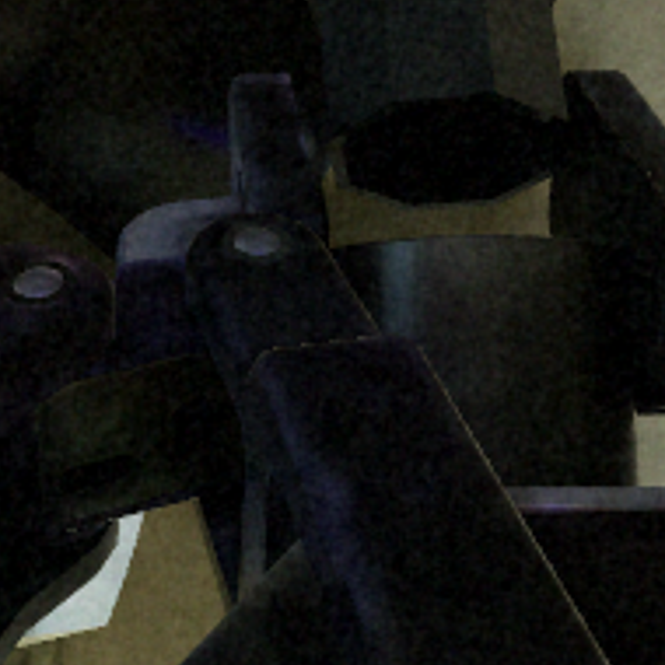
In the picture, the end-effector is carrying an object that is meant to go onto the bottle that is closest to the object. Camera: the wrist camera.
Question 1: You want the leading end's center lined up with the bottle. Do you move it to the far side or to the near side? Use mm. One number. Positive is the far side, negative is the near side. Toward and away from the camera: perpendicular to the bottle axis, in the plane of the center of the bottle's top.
1
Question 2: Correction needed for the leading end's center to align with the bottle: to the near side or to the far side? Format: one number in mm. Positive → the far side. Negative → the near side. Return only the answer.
1
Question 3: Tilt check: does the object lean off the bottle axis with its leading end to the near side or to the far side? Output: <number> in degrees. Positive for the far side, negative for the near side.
-16
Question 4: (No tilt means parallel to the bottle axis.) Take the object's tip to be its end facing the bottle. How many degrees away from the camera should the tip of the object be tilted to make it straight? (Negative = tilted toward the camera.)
16°
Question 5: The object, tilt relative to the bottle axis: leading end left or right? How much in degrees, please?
Right, 3°
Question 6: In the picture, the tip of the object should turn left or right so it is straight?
left
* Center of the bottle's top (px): (448, 156)
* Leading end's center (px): (458, 259)
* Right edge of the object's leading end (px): (622, 254)
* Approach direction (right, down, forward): [0.02, -0.86, 0.51]
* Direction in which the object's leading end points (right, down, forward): [0.00, -0.97, 0.25]
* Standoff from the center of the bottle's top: 13 mm
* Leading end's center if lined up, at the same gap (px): (458, 263)
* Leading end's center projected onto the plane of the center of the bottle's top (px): (448, 151)
